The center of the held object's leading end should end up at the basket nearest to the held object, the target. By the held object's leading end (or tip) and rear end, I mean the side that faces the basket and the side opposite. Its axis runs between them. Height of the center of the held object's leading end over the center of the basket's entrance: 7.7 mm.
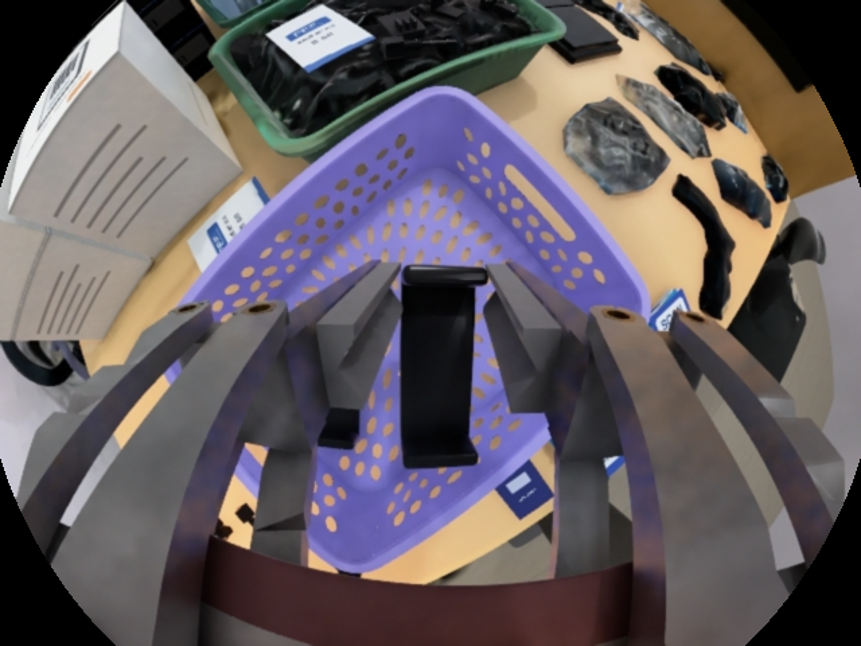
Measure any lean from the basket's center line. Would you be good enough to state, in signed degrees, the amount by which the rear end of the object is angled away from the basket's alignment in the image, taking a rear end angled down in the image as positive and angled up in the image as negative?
+7°
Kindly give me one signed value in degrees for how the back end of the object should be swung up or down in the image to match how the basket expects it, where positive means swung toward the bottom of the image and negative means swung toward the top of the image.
-7°
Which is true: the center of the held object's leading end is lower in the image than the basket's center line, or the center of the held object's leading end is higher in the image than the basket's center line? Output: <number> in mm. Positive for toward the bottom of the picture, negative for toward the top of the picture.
13.3
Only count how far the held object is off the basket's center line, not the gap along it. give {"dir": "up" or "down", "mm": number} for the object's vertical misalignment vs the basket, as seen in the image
{"dir": "down", "mm": 13.3}
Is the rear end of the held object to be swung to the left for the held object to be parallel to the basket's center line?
yes
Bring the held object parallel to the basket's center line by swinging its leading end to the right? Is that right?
yes
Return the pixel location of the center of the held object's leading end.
(436, 362)
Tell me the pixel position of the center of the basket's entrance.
(390, 330)
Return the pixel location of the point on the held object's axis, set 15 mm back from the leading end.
(441, 370)
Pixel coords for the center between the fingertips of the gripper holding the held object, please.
(443, 287)
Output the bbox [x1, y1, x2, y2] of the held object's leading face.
[400, 268, 473, 445]
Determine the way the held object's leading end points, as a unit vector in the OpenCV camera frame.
[-0.12, -0.09, 0.99]
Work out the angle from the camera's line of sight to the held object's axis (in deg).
15
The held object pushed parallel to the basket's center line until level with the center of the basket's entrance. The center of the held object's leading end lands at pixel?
(435, 360)
